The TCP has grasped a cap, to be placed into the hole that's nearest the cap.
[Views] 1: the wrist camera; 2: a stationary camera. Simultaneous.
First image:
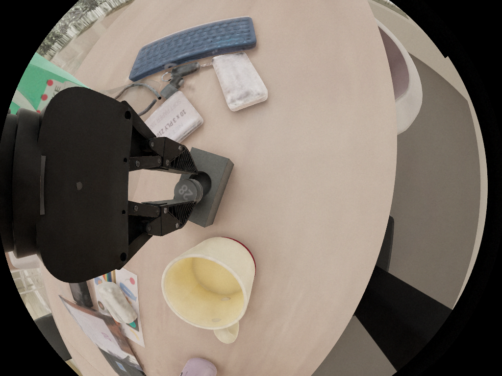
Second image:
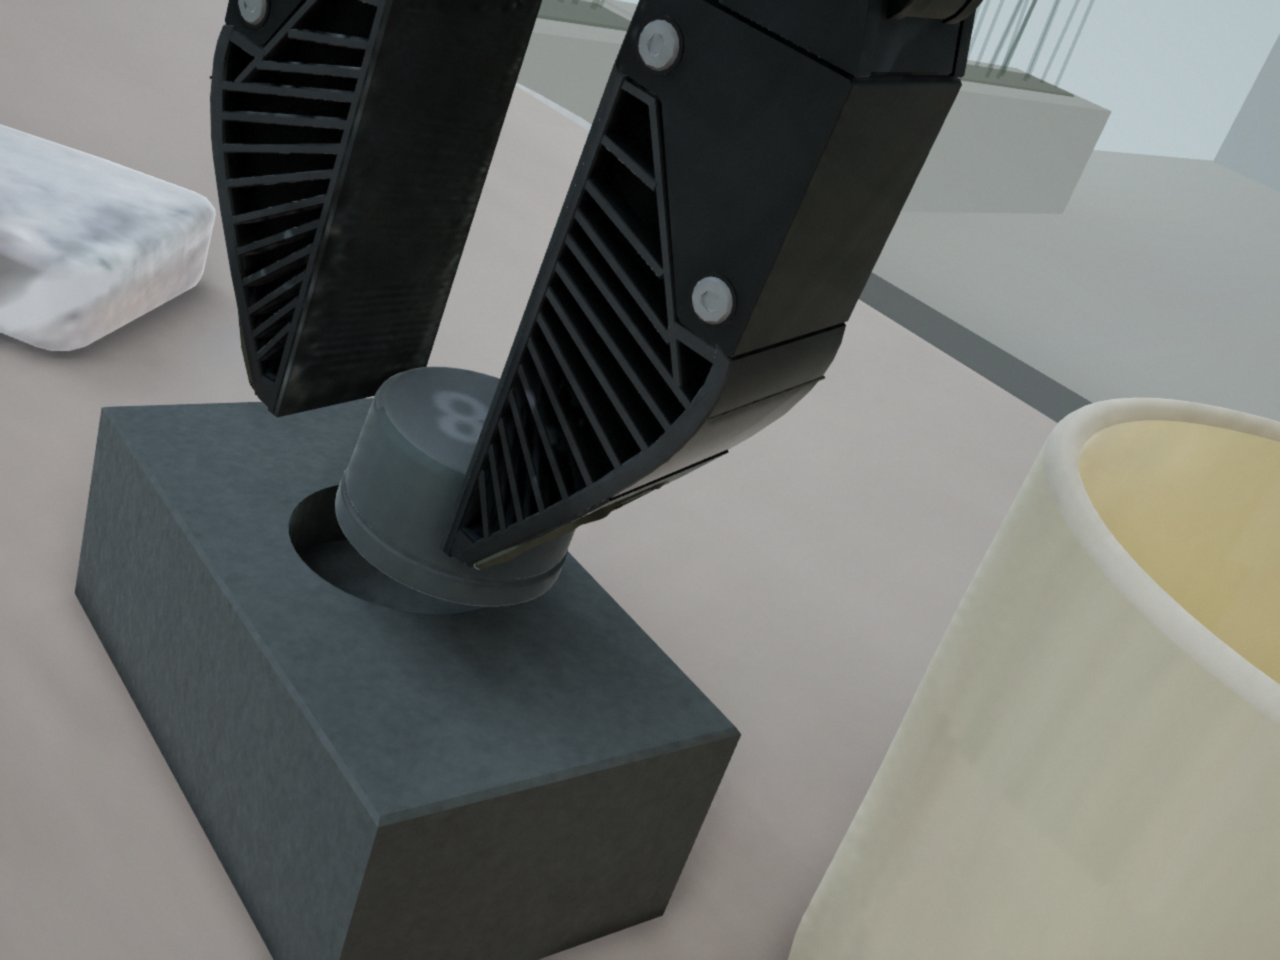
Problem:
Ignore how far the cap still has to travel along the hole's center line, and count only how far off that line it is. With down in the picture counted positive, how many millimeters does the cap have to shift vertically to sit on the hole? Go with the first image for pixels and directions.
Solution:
-11.1 mm
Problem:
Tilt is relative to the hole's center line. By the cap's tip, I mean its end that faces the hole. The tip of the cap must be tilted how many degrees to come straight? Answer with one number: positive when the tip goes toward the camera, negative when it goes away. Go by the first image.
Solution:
+2°
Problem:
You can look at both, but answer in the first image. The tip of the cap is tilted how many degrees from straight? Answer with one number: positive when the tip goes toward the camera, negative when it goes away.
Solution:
-2°
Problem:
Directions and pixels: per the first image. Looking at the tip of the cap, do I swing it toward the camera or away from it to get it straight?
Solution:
Toward
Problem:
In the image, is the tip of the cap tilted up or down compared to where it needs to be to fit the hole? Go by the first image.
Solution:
up
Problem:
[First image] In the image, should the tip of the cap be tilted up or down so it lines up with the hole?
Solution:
down
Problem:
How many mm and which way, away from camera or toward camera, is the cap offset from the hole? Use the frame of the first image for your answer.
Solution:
4.1 mm away from the camera.
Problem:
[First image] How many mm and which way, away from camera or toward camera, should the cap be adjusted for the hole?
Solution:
4.1 mm toward the camera.
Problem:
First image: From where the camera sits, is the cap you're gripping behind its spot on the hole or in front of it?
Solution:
Behind
